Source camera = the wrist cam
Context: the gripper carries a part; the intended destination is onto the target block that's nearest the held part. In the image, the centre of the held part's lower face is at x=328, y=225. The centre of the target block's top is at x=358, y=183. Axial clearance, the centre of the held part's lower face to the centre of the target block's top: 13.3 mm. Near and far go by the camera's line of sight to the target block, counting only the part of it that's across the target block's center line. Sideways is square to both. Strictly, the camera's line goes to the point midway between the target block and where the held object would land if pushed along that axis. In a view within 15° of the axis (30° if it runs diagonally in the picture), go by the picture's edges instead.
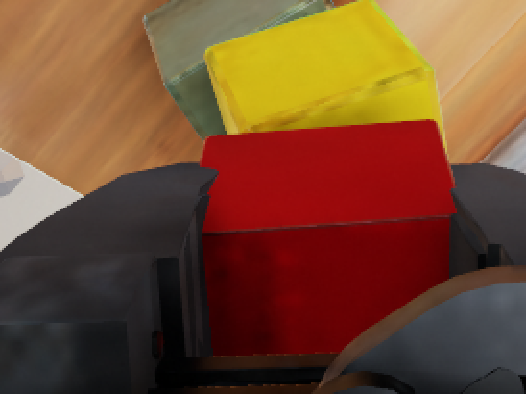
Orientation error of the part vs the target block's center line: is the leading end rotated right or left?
Right
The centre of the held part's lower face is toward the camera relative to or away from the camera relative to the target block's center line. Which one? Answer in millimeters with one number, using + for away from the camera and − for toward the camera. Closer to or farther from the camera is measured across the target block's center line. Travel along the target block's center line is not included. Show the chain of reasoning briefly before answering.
Leading end at x=328, y=225, target block at x=358, y=183
Gap along the axis ≈ 13.3 mm
Pushed straight on, it lands at x=302, y=175
Its miss has a component of 33.8 px toward the camera
Scale that way ≈ 5.74 px/mm
Offset = 33.8 / 5.74 = 5.9 mm
=> -5.9
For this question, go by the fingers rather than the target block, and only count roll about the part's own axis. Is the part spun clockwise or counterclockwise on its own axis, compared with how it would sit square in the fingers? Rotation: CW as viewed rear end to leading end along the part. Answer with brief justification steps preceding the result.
Across its leading end, its midline runs from x=217, y=233 to x=440, y=217
Square in the fingers, that would run from x=217, y=229 to x=440, y=222
So it's rolled about 3° counterclockwise
=> Counterclockwise
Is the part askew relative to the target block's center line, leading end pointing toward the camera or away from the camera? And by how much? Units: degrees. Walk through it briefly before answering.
Leading end at x=328, y=225
20 mm back along its center line: x=330, y=301
If it were straight, that would be at x=375, y=316
The difference has a component of 30.6 px toward the camera
At about 6.53 px/mm, that's 30.6 / 6.53 = 4.7 mm
Its rear end leans asin(4.7 / 20) = 14° that way, so its leading end points away from the camera
=> Away, 14 degrees
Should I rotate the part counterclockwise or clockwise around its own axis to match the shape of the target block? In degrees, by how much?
Counterclockwise, 8 degrees
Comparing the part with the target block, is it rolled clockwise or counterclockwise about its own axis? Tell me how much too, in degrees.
Clockwise, 8 degrees
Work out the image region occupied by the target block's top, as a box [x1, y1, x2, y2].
[239, 66, 462, 291]
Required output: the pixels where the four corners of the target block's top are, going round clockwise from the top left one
x=239, y=129, x=437, y=66, x=462, y=231, x=284, y=291
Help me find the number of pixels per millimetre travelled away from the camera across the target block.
5.6
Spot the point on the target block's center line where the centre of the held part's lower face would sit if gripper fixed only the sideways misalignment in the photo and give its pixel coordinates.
x=387, y=233
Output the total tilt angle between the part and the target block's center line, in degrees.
17 degrees
